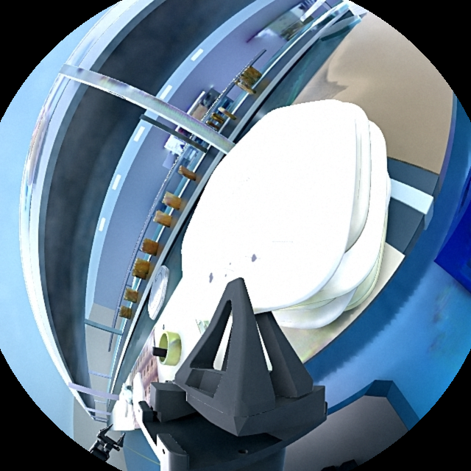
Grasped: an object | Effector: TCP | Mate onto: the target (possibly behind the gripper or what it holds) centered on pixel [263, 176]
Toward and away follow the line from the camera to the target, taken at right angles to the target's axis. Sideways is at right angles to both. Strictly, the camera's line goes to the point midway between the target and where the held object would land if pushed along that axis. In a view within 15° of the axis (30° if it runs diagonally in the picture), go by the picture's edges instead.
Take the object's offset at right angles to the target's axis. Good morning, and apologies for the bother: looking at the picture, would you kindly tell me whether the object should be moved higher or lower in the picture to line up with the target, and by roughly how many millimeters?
Higher, by 30.2 mm
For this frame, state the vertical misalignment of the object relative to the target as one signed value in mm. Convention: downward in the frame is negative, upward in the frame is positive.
-30.2 mm
